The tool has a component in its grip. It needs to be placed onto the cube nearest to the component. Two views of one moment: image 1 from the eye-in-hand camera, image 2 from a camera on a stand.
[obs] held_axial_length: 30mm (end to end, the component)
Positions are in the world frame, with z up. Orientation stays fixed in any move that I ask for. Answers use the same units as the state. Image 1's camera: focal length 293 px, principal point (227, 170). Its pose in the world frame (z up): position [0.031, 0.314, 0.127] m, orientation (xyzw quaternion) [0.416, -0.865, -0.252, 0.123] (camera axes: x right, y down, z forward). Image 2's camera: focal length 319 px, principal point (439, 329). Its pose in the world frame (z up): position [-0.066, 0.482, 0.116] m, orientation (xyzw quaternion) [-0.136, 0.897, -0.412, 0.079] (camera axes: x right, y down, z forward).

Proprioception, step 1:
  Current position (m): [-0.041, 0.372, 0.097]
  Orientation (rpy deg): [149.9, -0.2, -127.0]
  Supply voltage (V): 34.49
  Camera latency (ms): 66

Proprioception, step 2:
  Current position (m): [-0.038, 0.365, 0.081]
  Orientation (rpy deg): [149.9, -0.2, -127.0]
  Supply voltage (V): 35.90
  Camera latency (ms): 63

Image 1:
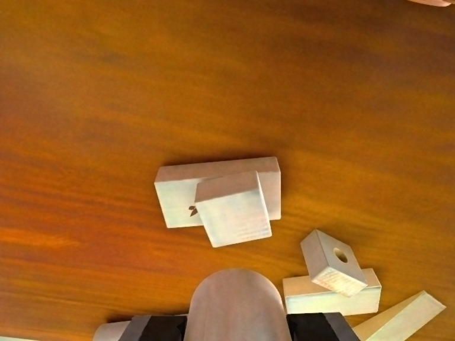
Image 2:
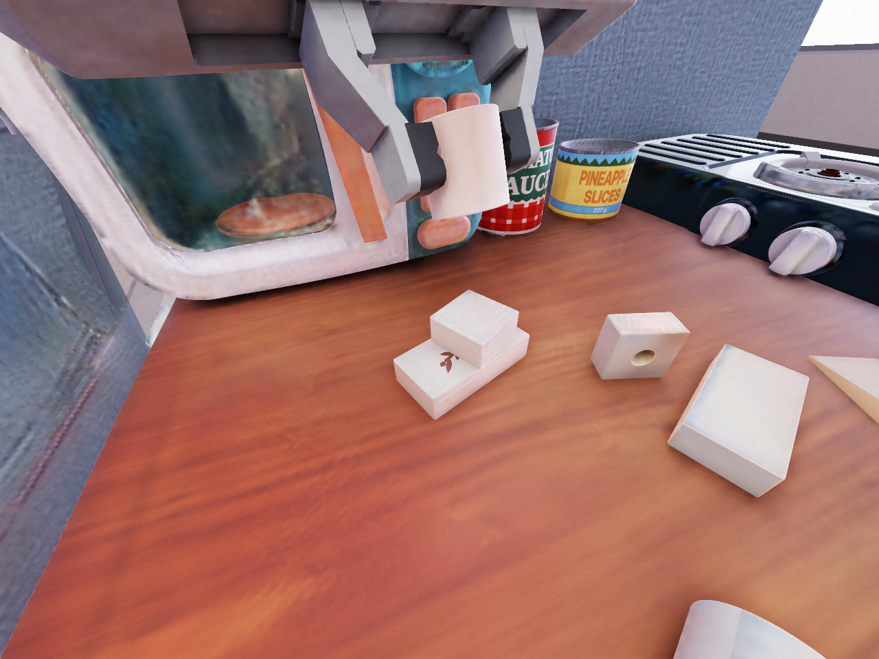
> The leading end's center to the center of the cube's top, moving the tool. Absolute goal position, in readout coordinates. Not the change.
[-0.042, 0.367, 0.035]

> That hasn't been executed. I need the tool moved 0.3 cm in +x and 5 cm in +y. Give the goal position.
[-0.035, 0.415, 0.081]
